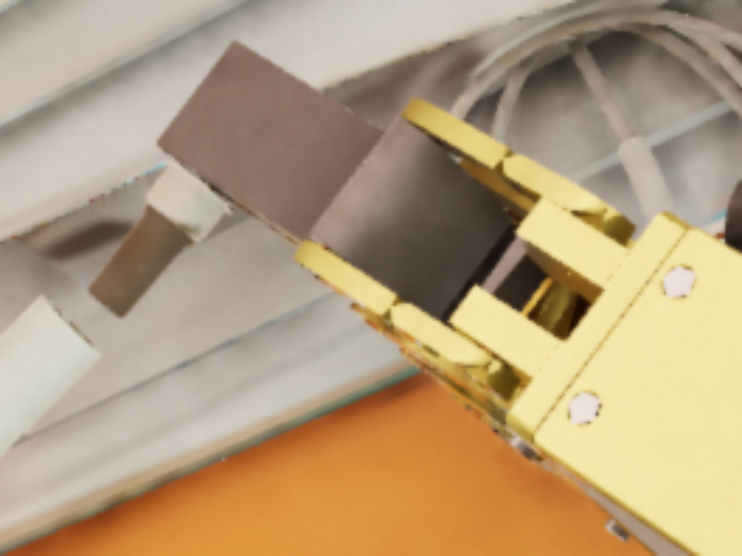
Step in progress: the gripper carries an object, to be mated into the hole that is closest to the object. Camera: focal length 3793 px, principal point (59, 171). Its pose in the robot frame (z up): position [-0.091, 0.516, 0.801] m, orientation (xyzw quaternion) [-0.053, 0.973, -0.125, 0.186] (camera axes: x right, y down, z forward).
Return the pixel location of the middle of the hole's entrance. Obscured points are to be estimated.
(71, 324)
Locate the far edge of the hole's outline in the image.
(72, 323)
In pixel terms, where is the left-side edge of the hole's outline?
(44, 298)
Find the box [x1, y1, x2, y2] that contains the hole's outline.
[44, 298, 97, 350]
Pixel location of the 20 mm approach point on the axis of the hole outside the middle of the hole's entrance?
(151, 243)
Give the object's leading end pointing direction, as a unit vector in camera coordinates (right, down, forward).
[-0.62, 0.78, -0.07]
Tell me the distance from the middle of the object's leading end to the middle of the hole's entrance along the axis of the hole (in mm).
6.4
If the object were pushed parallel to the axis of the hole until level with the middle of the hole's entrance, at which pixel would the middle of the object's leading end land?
(78, 331)
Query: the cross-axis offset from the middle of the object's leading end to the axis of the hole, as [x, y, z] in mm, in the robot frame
[0.6, -0.6, 2.3]
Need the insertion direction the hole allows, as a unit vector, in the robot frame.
[0.62, 0.78, 0.03]
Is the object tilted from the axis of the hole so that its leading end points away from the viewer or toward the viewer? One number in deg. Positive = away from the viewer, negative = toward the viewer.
-6
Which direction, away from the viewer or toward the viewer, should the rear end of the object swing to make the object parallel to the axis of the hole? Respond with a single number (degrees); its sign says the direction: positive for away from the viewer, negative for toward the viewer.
-6
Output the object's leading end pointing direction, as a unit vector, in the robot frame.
[0.51, 0.86, 0.07]
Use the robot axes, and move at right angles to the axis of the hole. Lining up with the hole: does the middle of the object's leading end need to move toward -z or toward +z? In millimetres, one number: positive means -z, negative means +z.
-2.3
